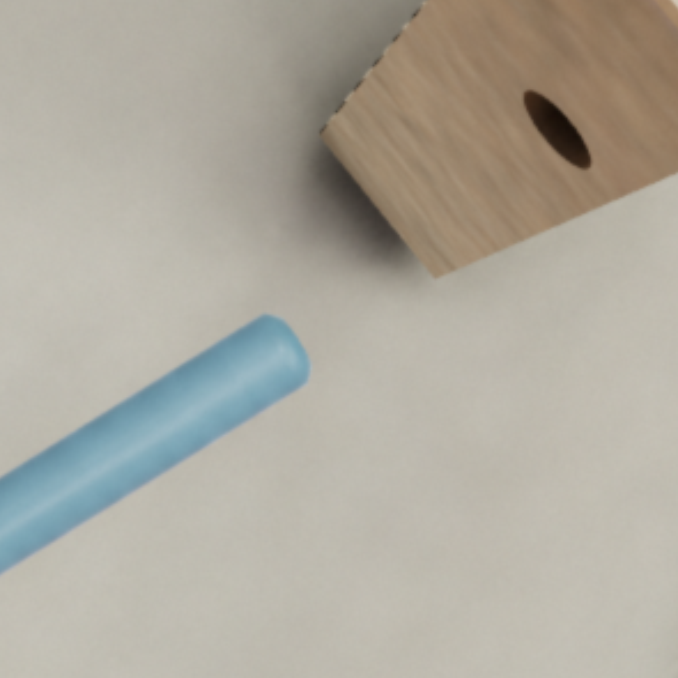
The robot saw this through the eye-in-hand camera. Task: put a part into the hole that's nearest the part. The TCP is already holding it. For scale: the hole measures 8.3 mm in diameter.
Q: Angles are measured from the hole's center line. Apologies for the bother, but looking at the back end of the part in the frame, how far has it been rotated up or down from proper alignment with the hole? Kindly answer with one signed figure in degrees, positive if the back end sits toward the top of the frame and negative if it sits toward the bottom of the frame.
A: +7°
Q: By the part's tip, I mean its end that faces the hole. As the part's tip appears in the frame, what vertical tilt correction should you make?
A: Tip tilted up
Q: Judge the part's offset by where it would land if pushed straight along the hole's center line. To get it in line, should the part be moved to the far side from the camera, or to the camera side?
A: To the far side from the camera, 7 mm.
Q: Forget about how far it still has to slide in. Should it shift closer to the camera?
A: No
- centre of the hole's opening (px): (557, 130)
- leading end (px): (295, 342)
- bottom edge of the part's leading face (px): (318, 377)
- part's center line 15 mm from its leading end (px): (133, 443)
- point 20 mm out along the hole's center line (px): (373, 277)
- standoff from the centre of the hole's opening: 29 mm
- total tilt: 7 deg
